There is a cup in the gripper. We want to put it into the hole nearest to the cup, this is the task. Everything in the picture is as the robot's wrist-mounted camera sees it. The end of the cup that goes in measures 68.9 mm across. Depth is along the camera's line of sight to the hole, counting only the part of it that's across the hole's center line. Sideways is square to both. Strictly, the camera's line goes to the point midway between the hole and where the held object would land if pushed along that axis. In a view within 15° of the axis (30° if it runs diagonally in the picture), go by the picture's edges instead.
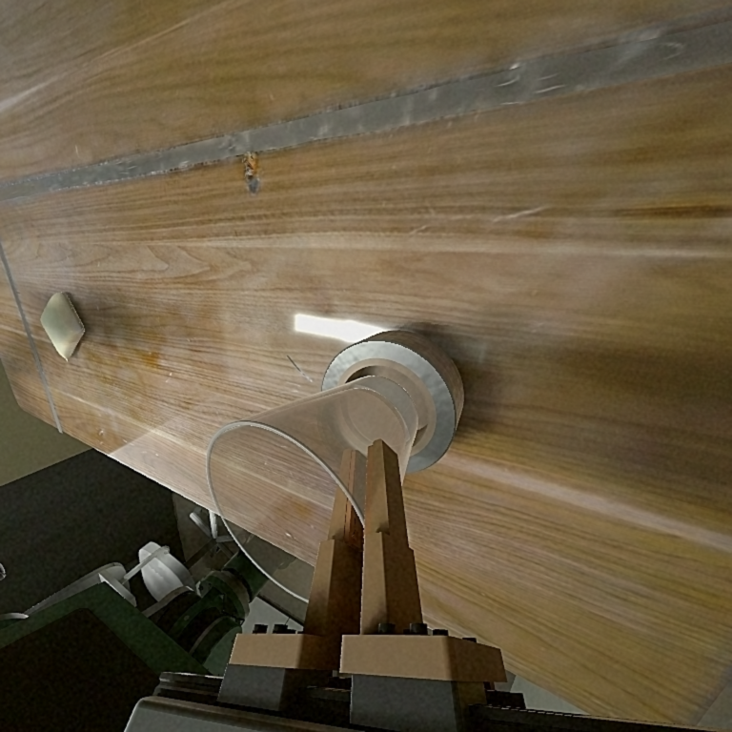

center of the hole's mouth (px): (381, 410)
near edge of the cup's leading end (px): (403, 387)
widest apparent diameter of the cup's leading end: 80 px
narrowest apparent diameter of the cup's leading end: 64 px
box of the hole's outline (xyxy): [340, 365, 428, 452]
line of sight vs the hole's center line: 33°
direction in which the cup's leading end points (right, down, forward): [0.46, -0.30, 0.84]
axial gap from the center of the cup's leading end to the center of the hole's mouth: 3 mm
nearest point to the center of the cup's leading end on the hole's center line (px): (379, 412)
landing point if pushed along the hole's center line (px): (381, 410)
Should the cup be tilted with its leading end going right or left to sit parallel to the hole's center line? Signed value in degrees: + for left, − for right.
1
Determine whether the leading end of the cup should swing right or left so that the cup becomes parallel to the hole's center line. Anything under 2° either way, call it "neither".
neither
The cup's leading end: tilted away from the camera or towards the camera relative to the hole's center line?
towards
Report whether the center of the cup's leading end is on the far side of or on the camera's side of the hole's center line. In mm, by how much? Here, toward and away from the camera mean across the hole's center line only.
0 mm
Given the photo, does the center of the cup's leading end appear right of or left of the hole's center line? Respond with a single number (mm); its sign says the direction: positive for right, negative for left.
0
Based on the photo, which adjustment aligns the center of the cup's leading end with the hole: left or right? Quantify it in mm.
0 mm
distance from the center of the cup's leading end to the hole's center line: 0 mm
